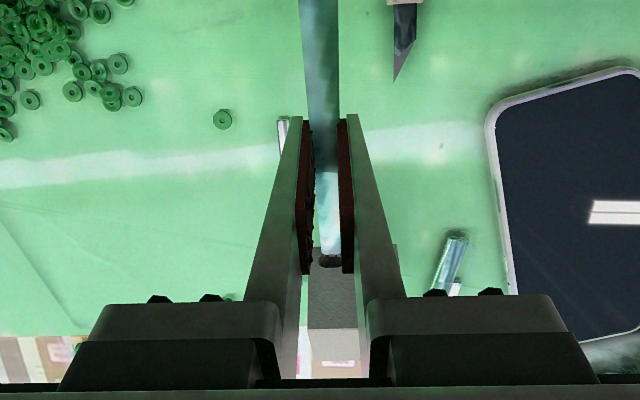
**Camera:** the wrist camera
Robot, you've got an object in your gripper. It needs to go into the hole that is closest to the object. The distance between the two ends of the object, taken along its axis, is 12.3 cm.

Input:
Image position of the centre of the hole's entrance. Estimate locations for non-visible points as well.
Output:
(331, 260)
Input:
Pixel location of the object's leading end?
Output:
(331, 251)
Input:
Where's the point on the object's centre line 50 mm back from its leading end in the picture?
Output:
(327, 177)
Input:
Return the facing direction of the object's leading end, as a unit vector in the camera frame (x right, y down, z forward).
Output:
[0.05, 0.60, 0.80]
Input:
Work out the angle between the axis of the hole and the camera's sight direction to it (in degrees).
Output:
28 deg
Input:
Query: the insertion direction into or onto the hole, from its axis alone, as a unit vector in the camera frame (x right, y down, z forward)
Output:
[0.06, 0.60, 0.80]
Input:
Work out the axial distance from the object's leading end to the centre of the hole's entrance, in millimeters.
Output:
4.0 mm
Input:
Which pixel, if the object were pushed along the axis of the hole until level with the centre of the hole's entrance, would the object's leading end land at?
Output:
(331, 255)
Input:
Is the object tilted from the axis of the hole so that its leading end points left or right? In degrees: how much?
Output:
Left, 1 deg
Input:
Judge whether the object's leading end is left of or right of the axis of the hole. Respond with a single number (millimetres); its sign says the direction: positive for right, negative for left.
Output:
0.4
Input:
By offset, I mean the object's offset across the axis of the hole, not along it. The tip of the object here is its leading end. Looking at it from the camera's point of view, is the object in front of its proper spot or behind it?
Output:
behind
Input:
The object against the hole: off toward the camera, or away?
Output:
away
